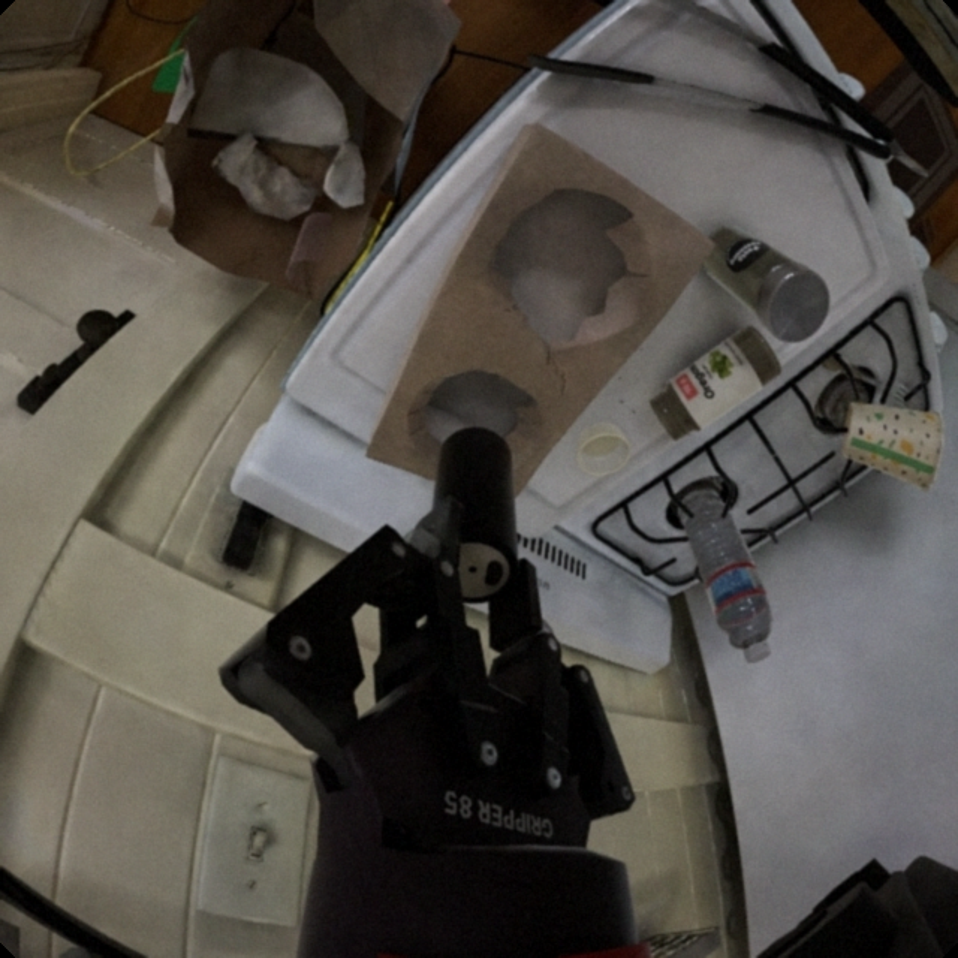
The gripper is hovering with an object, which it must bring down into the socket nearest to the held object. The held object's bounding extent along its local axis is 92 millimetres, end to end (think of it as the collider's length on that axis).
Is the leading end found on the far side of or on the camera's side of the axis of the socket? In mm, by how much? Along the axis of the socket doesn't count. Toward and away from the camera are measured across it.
far side, 1 mm

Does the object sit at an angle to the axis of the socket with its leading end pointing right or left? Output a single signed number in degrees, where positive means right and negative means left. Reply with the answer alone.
1

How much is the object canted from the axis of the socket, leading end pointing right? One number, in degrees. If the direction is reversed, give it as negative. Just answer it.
1

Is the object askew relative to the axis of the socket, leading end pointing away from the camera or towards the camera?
away

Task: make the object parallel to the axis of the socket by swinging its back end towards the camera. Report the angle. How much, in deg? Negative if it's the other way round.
-13
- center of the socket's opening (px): (475,428)
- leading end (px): (475,459)
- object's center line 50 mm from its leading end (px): (473,511)
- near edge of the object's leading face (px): (475,425)
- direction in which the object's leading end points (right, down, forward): [0.01, -0.52, 0.86]
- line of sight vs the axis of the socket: 38°
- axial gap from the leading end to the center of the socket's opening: 26 mm
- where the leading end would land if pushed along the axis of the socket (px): (475,429)
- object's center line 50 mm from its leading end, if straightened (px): (475,529)
